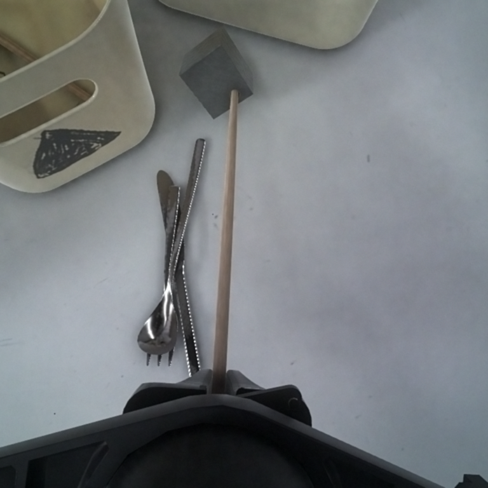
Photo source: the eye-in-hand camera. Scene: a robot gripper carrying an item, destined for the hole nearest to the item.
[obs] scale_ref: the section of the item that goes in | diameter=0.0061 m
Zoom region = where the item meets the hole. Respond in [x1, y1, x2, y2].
[170, 50, 270, 150]
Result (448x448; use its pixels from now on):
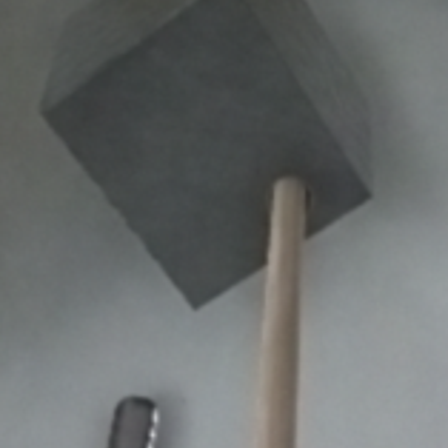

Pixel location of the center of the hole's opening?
(290, 200)

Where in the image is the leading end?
(289, 188)

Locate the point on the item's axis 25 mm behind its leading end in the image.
(284, 286)

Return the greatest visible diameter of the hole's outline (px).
42

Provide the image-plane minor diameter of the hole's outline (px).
41

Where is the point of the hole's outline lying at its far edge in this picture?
(289, 220)

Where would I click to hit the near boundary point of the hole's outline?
(291, 179)

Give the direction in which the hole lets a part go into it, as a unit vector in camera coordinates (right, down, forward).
[0.00, -0.75, 0.66]

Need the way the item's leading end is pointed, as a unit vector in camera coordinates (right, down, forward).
[0.03, -0.88, 0.47]

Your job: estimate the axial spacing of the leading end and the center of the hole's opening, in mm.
3.7

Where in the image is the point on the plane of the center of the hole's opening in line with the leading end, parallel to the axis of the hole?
(290, 178)

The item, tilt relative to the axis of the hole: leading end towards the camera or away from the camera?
towards

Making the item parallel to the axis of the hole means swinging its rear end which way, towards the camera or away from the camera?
towards

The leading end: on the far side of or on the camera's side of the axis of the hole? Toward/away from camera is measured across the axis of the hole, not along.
camera's side
